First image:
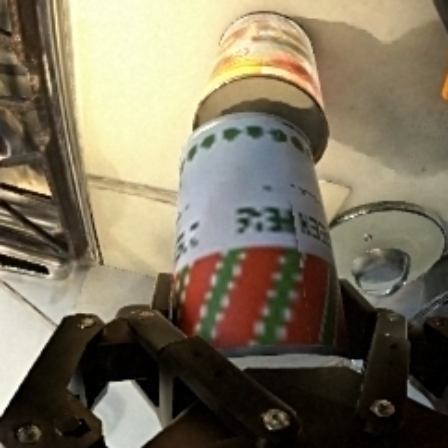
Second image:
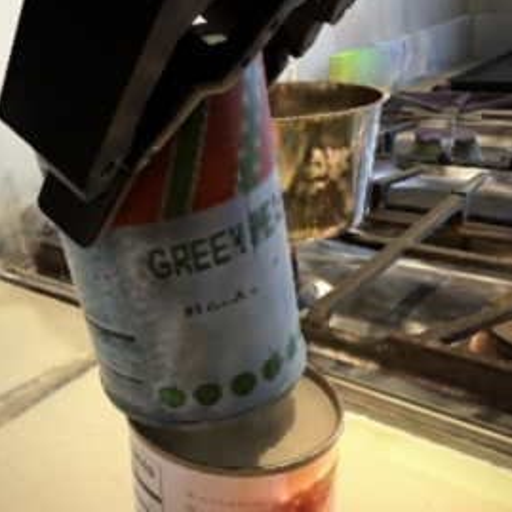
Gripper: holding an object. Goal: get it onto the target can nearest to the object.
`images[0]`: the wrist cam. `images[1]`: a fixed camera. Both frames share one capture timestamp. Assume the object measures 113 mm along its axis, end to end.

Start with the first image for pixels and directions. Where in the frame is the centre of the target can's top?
(260,136)
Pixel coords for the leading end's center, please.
(246,164)
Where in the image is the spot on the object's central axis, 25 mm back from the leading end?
(249,199)
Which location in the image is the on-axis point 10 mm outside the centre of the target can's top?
(259,147)
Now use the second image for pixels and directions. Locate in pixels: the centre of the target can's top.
(229,397)
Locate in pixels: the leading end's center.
(199,359)
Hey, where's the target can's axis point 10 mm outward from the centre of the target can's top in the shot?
(229,373)
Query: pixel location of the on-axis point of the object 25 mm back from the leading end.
(186,302)
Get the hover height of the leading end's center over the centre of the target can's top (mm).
8 mm
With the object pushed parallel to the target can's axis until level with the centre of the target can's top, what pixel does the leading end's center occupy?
(200,377)
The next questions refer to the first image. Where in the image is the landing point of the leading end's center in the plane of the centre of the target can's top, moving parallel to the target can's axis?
(247,155)
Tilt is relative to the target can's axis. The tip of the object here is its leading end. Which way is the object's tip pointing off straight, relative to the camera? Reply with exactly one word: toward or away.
toward
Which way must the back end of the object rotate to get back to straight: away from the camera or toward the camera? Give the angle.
Toward the camera, 5°
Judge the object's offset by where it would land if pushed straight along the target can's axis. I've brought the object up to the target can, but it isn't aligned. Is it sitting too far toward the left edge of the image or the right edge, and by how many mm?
The left edge, 6 mm
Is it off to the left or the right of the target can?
left
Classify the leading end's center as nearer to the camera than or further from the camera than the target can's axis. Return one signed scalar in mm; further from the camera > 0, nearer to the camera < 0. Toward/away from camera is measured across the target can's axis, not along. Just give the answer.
+15
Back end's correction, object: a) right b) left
b
